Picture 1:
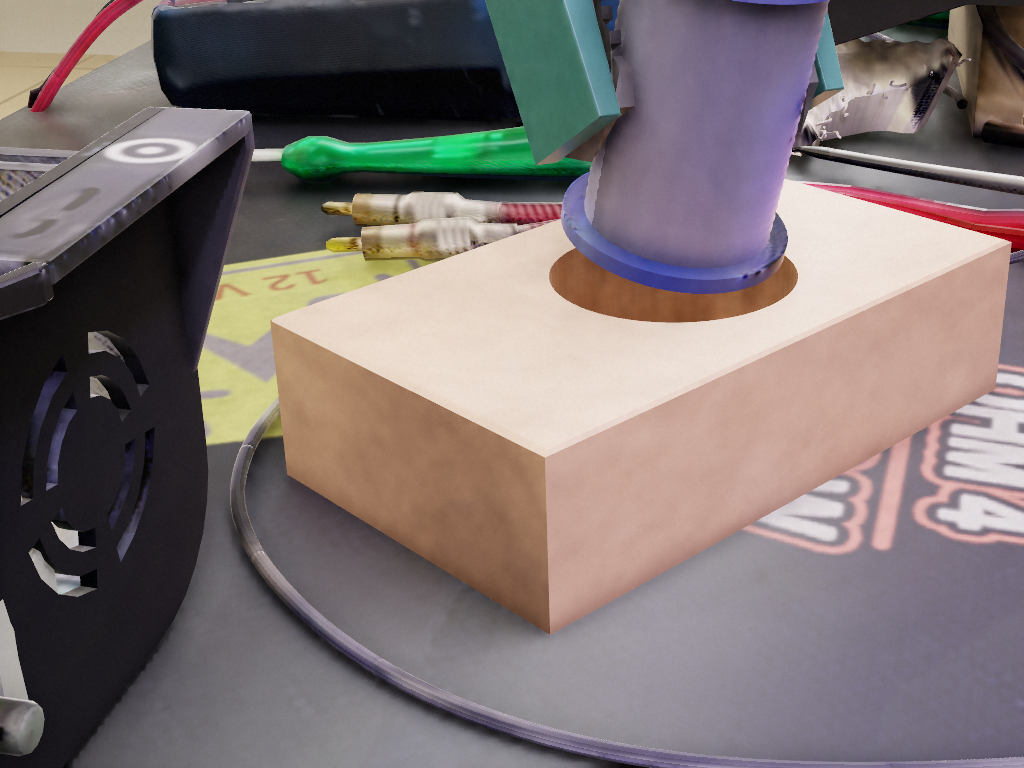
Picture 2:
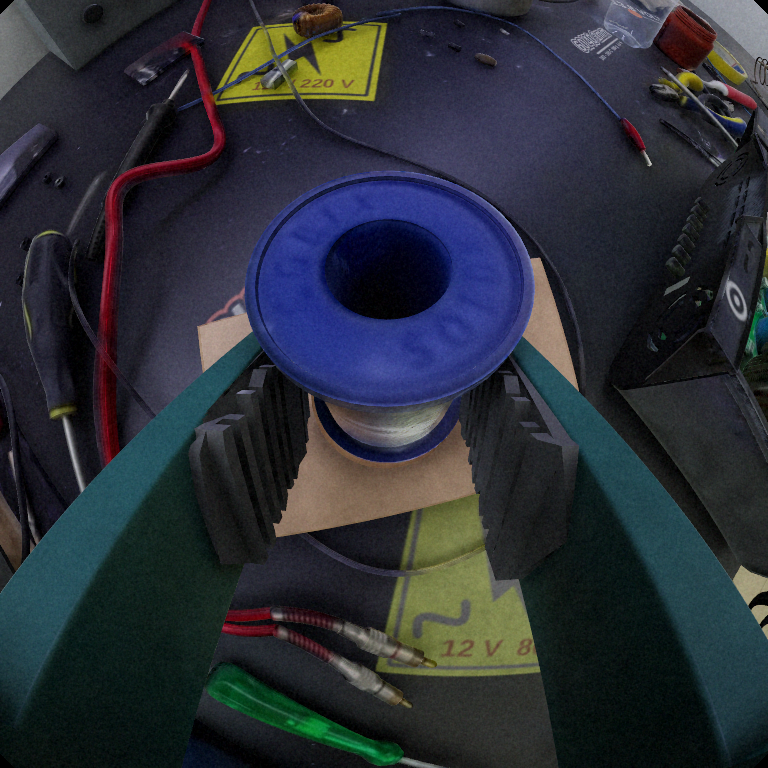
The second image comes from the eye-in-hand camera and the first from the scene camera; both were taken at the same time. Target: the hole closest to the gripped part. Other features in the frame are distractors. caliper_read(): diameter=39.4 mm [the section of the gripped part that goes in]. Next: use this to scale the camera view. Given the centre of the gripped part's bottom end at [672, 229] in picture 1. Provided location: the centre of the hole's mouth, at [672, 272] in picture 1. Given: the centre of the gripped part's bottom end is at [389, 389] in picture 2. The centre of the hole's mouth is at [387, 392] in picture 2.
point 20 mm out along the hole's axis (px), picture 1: [673, 163]
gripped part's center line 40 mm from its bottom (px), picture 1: [720, 14]
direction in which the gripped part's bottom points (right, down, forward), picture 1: [-0.13, 0.79, 0.59]
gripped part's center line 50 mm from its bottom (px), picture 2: [387, 270]
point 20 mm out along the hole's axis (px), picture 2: [391, 385]
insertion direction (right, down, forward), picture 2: [-0.04, 0.11, 0.99]
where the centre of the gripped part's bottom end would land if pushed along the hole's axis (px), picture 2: [387, 392]
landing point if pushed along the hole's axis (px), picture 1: [672, 273]

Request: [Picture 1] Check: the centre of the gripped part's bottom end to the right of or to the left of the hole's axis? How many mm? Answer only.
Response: 0.0 mm

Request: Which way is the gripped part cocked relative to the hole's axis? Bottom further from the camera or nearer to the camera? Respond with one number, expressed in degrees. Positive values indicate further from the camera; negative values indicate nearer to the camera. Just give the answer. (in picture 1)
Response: 10

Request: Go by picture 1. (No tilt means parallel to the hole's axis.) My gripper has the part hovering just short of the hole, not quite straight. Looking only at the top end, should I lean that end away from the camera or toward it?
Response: Away from the camera.

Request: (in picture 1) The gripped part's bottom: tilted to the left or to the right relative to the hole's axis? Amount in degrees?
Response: left, 10°
